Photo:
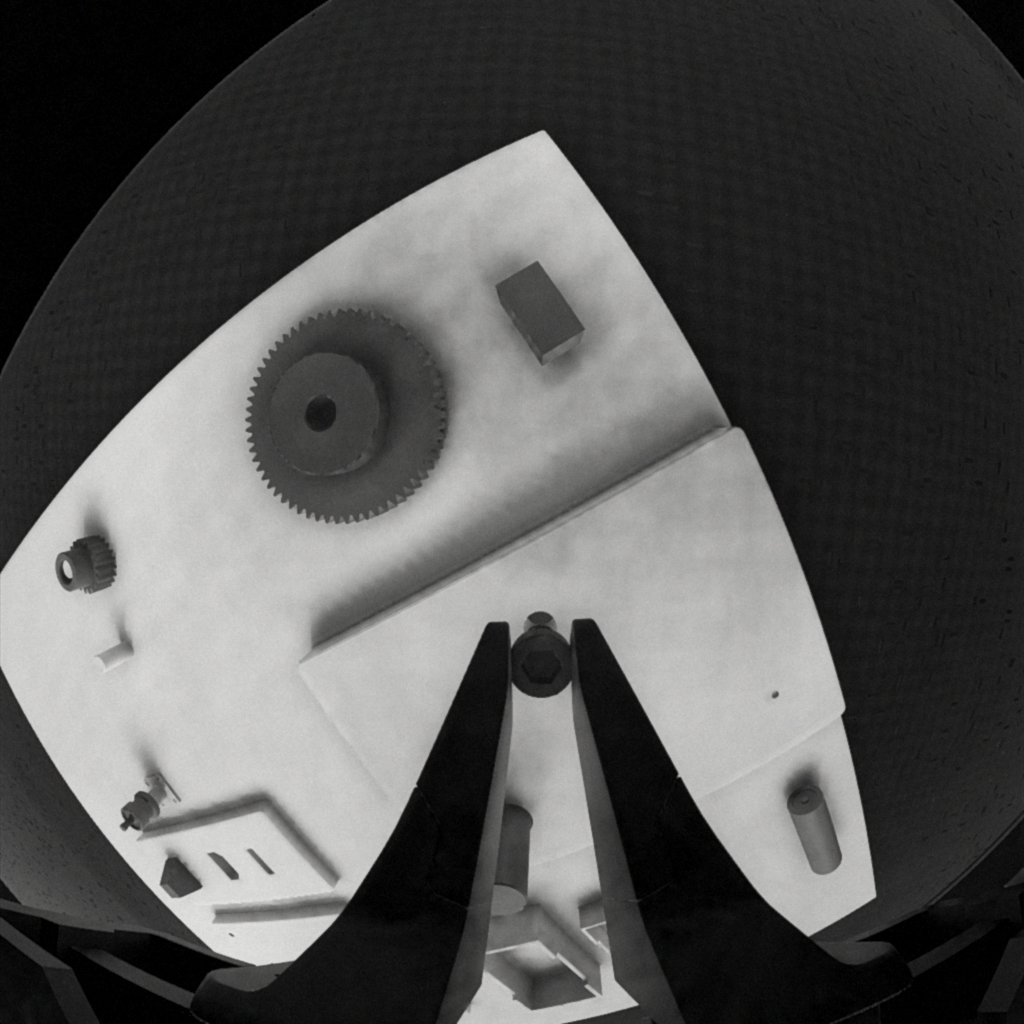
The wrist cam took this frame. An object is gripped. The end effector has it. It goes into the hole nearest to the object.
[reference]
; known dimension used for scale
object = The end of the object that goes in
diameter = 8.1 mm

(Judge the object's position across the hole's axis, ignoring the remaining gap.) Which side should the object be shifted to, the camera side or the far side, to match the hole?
The far side, 2.2 mm.

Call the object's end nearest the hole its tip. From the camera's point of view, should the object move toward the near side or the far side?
Toward the far side.

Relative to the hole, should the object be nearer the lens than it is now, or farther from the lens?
Farther

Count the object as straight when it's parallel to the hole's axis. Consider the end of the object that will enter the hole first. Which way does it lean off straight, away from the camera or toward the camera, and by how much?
Away from the camera, 12°

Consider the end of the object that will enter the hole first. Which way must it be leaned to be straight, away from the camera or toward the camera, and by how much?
Toward the camera, 12°
